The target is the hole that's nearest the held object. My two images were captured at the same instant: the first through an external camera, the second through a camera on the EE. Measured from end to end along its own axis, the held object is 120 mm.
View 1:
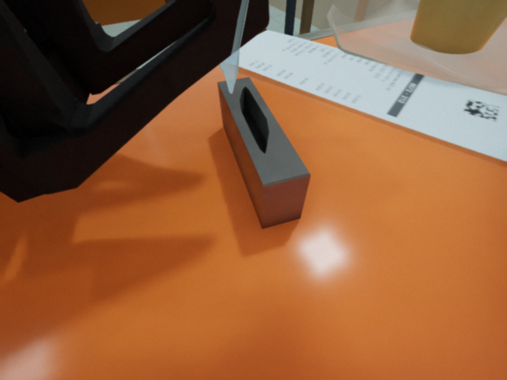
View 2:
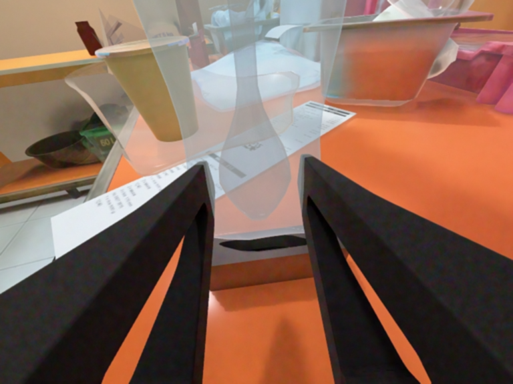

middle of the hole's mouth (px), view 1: (253, 115)
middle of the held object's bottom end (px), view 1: (222, 63)
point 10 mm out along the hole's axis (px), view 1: (253, 93)
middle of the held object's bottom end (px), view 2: (259, 235)
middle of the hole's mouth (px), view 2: (267, 242)
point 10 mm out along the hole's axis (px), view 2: (266, 231)
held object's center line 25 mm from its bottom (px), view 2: (255, 181)
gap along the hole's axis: 0.0223 m
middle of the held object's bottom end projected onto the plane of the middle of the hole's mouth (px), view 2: (263, 262)
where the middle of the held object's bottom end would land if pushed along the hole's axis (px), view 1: (228, 115)
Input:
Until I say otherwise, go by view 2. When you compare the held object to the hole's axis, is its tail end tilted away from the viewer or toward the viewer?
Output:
away
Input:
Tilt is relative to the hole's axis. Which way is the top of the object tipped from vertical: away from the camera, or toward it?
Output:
away
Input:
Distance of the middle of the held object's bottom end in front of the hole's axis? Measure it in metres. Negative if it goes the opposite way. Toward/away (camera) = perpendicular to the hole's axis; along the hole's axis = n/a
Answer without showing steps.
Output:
+0.0110
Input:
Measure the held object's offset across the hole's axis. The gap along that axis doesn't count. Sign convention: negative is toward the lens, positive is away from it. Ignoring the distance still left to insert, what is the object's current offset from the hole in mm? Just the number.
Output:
-11.0
